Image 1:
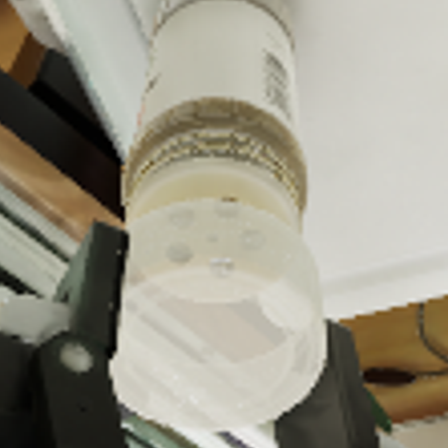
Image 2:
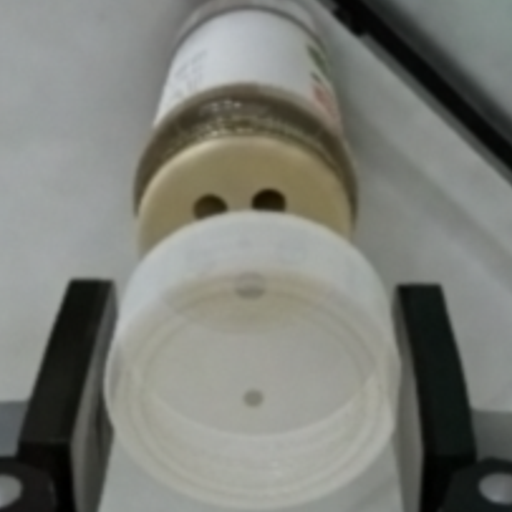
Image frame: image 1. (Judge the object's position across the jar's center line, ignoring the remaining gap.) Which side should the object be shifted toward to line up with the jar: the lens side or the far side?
the far side
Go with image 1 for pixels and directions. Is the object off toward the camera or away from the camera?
toward the camera
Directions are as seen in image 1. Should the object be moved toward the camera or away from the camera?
away from the camera
